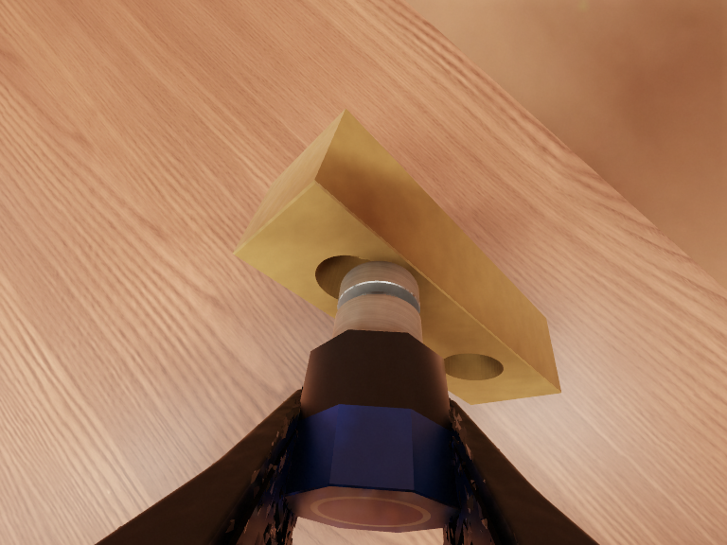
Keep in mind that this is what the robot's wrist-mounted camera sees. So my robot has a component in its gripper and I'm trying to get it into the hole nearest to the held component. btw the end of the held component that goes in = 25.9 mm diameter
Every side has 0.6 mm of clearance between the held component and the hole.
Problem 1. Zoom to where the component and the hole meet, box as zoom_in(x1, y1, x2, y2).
zoom_in(150, 175, 520, 545)
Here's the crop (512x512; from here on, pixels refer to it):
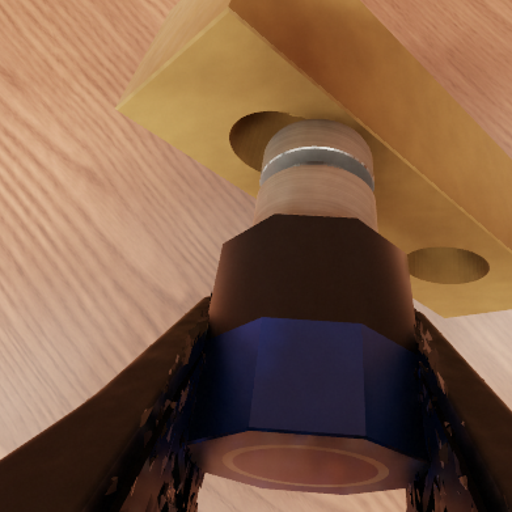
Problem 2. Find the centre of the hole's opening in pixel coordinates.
(281, 148)
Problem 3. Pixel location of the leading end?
(317, 156)
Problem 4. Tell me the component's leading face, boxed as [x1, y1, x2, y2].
[265, 116, 371, 190]
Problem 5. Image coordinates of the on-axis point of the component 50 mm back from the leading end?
(308, 373)
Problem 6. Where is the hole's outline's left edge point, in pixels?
(229, 137)
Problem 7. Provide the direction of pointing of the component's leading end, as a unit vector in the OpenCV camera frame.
[0.06, -0.68, 0.73]
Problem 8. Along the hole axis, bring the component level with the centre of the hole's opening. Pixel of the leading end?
(319, 148)
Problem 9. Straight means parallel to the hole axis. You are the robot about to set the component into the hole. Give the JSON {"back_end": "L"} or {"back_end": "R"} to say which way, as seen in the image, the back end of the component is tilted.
{"back_end": "R"}
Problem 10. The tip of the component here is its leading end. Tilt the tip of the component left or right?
Right
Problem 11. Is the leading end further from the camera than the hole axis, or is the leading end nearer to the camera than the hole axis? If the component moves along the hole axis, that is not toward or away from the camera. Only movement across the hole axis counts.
Nearer
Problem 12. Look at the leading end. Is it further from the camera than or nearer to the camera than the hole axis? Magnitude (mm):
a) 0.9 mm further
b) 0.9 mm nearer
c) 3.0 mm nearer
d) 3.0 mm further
c
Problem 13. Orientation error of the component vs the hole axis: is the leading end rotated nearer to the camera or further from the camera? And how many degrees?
Further, 8 degrees
